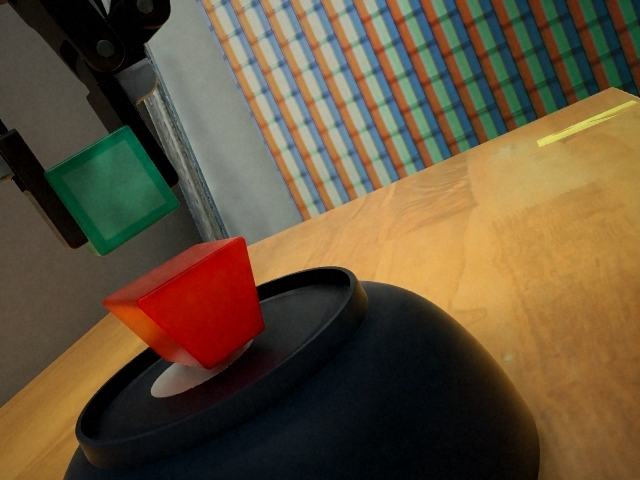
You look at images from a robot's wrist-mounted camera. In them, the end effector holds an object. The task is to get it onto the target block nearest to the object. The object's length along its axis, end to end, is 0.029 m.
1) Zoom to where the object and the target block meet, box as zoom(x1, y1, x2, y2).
zoom(0, 100, 310, 410)
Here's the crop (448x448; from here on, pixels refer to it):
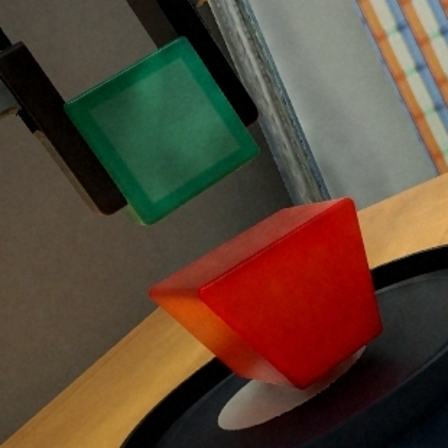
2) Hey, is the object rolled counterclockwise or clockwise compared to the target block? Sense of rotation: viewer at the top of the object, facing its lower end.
clockwise
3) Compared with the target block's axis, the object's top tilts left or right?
left
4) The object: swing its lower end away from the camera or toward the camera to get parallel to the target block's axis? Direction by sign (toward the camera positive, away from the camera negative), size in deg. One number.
+1
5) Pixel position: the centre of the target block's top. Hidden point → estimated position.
(245, 243)
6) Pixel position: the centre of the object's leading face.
(195, 190)
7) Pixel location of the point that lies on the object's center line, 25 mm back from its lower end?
(129, 93)
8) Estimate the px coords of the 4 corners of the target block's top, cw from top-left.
(144, 290), (284, 206), (352, 194), (196, 290)
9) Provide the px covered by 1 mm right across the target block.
4.6
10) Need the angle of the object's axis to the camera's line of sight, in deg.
85°
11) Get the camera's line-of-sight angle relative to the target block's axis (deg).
82°
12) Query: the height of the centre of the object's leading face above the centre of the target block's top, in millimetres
15.7 mm
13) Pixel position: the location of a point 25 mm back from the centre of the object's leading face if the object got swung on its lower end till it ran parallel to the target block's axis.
(137, 88)
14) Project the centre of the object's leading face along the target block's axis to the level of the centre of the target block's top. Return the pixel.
(230, 251)
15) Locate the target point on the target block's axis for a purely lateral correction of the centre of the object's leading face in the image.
(211, 182)
